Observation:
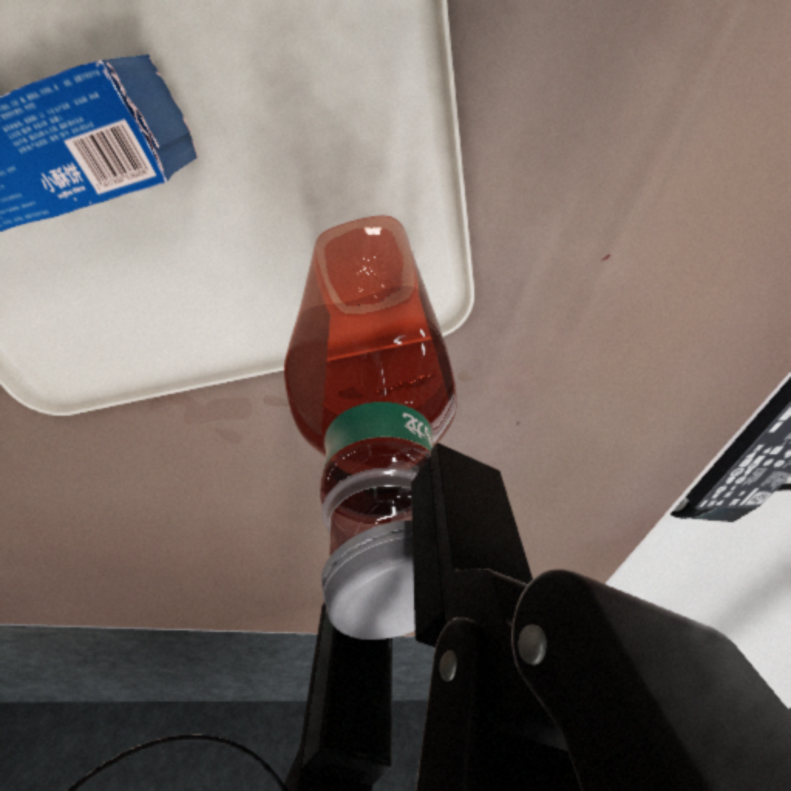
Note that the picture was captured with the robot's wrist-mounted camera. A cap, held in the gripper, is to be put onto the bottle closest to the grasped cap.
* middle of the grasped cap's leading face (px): [390, 565]
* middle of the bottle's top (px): [387, 551]
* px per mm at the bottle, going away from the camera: 1.9
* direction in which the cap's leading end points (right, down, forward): [-0.25, -0.58, 0.77]
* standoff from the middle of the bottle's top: 7 mm
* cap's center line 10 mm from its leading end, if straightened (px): [392, 598]
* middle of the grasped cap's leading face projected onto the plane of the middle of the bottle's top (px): [388, 544]
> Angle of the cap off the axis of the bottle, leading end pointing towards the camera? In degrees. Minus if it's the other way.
1
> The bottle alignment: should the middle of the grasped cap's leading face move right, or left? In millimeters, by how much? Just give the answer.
1 mm left
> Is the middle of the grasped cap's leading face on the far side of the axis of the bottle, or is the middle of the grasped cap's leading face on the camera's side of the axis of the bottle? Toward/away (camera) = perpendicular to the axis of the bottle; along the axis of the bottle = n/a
camera's side
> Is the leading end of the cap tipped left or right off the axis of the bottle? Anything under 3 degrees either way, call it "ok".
left
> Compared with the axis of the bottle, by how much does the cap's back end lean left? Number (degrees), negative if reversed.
-10
